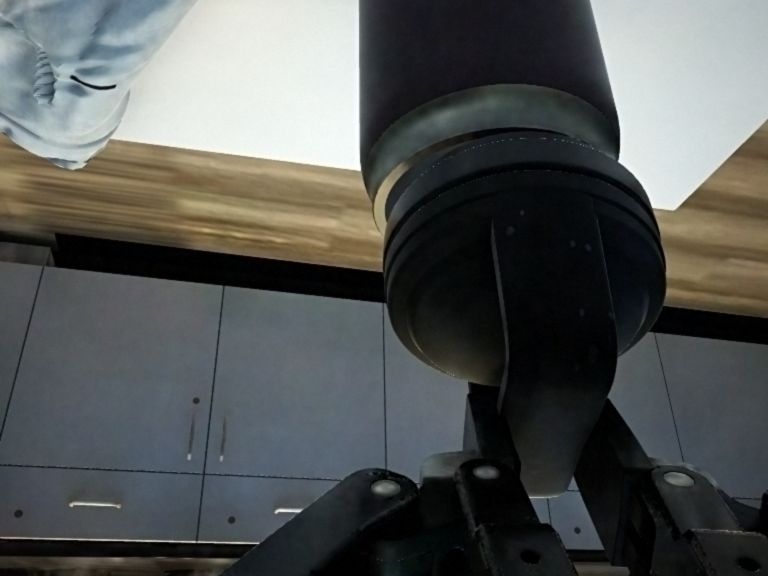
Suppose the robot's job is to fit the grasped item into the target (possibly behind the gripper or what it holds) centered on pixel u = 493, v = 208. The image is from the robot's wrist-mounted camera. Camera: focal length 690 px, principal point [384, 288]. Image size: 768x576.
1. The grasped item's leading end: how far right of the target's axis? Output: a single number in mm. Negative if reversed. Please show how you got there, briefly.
Leading end at [512, 227], target at [493, 208]
Gap along the axis ≈ 13.4 mm
Pushed straight in, it lands at [508, 191]
Its miss has a component of 17.0 px right
Scale that way ≈ 3.21 px/mm
Offset = 17.0 / 3.21 = 5.3 mm
Answer: 5.3
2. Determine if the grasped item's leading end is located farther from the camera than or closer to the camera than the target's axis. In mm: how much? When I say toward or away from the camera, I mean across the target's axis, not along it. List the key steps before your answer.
Leading end at [512, 227], target at [493, 208]
Gap along the axis ≈ 13.4 mm
Pushed straight in, it lands at [508, 191]
Its miss has a component of 15.1 px closer to the camera
Scale that way ≈ 1.83 px/mm
Offset = 15.1 / 1.83 = 8.3 mm
Answer: 8.3 mm closer
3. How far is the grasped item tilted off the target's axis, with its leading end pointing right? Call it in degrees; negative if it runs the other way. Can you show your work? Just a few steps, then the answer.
Leading end at [512, 227]
50 mm back along its center line: [530, 363]
If it were straight, that would be at [532, 383]
The difference has a component of 0.5 px left
At about 3.92 px/mm, that's 0.5 / 3.92 = 0.1 mm
Its tail end leans asin(0.1 / 50) = 0° that way
Answer: 0
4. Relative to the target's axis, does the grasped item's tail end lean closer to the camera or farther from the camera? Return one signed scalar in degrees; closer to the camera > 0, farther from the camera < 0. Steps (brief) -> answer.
If it were straight, the grasped item would be seen about 57° from end-on
It's seen about 44° from end-on
Its tail end leans 57 - 44 = 13° closer to the camera, so its leading end points farther from the camera
Answer: 13
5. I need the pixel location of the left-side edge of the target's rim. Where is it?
[386, 223]
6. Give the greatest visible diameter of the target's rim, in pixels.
222
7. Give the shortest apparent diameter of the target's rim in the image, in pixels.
125
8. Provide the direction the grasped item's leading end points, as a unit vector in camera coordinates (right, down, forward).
[0.04, -0.75, 0.66]
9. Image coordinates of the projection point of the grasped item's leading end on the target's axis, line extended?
[497, 243]
